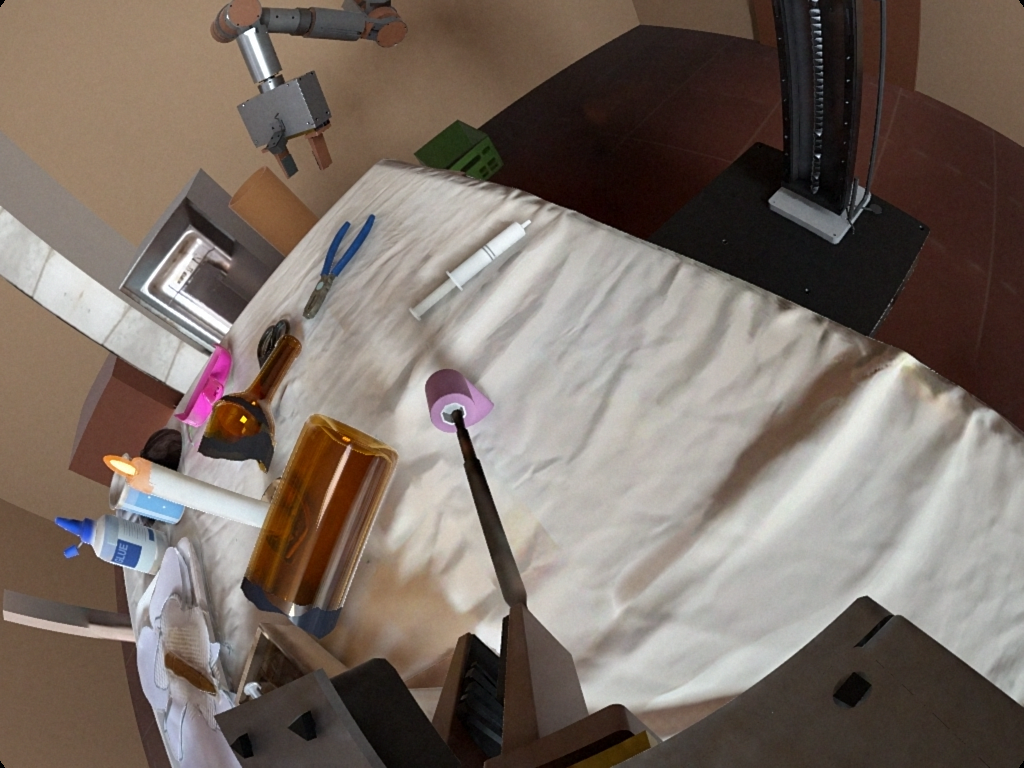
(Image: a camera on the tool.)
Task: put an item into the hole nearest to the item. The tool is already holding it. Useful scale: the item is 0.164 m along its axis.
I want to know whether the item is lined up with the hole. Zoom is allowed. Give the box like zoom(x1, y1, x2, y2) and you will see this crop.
zoom(390, 360, 490, 460)
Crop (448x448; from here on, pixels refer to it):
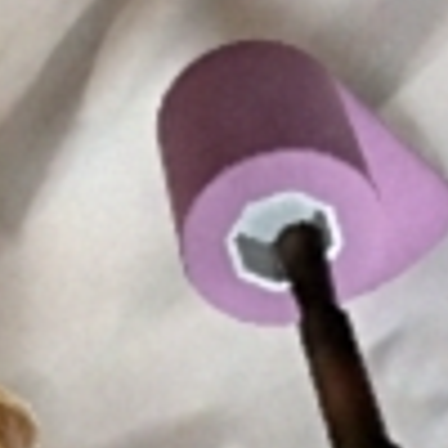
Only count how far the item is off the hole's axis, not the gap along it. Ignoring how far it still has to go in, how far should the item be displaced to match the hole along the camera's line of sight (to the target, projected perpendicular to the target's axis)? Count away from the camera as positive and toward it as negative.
+2.3 mm
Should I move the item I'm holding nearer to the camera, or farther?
I should move it farther.
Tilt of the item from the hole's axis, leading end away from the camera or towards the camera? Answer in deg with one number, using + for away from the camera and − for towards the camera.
0
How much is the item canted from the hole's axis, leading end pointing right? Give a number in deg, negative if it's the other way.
0
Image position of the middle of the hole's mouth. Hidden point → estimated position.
(284, 241)
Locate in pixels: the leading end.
(298, 238)
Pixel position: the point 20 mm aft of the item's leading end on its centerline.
(325, 327)
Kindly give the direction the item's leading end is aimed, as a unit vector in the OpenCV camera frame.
[-0.26, -0.47, 0.84]
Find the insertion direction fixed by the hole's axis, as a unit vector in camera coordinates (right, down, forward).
[-0.27, -0.48, 0.84]
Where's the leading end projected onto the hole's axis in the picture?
(289, 257)
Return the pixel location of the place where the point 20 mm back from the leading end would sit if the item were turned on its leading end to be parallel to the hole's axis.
(326, 328)
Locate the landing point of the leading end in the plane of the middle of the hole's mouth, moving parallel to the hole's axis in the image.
(293, 223)
